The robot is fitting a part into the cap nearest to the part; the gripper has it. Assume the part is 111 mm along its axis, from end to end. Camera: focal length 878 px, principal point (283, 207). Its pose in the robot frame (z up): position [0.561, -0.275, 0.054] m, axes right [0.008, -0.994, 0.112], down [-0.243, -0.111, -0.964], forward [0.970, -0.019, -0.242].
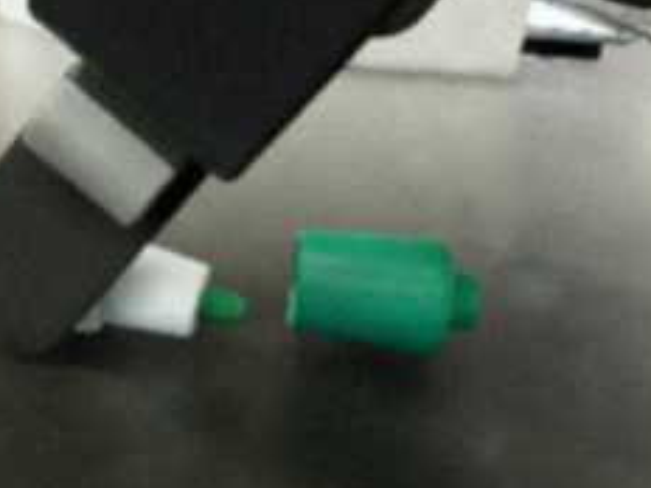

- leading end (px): (245, 314)
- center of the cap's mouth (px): (294, 279)
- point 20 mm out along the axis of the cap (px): (167, 265)
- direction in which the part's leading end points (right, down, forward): [0.97, 0.26, -0.02]
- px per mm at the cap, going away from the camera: 0.3
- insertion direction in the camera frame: [0.99, 0.11, 0.02]
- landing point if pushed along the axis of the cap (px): (292, 319)
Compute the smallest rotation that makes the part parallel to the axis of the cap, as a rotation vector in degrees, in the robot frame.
[-8, 0, 4]
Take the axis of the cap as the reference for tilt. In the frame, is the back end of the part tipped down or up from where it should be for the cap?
up
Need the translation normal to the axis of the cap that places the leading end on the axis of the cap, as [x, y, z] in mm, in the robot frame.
[7.3, 0.0, 3.8]
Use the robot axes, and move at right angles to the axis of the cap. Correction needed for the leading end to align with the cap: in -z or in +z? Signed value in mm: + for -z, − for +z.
-3.8
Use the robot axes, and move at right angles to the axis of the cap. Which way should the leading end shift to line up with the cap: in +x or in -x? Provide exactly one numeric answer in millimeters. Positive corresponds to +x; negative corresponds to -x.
7.3
